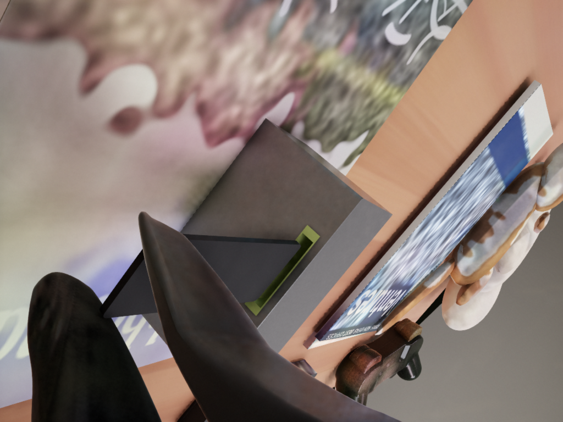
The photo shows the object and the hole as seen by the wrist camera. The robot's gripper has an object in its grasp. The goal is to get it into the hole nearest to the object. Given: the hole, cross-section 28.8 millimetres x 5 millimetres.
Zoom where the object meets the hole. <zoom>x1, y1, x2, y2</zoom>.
<zoom>100, 152, 370, 422</zoom>
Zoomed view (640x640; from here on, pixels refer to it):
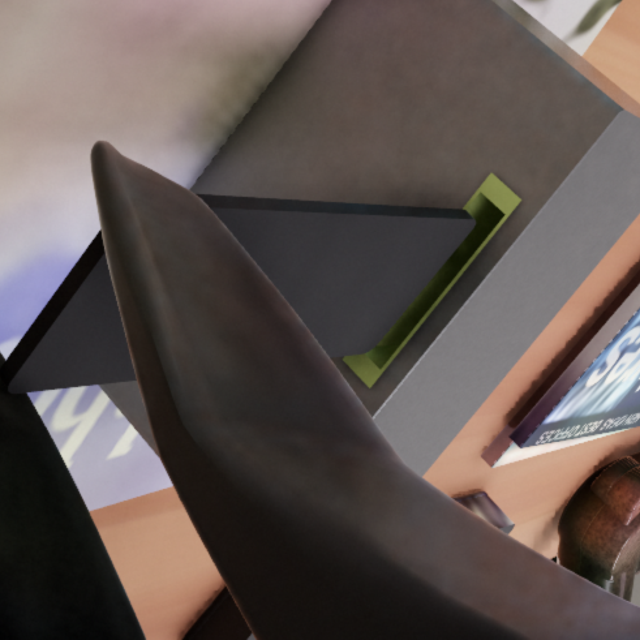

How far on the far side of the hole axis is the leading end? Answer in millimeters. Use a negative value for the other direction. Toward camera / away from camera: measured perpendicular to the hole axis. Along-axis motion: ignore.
0.1

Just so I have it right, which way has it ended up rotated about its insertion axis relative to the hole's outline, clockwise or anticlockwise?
Clockwise

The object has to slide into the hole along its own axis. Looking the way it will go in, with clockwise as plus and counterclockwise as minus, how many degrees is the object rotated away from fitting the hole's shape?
+3°

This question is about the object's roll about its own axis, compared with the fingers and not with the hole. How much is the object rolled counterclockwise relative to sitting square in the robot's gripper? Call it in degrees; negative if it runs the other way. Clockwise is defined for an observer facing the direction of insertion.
1

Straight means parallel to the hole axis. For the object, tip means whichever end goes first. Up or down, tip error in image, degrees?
Up 4°

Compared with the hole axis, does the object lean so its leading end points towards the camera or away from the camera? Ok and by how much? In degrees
Towards, 6°
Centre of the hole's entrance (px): [430, 281]
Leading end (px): [421, 282]
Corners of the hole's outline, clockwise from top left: [480, 191], [505, 214], [380, 369], [357, 346]
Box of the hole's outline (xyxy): [357, 191, 505, 369]
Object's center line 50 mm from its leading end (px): [180, 291]
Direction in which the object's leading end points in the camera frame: [0.51, 0.07, 0.86]
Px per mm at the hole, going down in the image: 7.1
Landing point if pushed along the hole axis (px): [429, 283]
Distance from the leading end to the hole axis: 0.3 mm
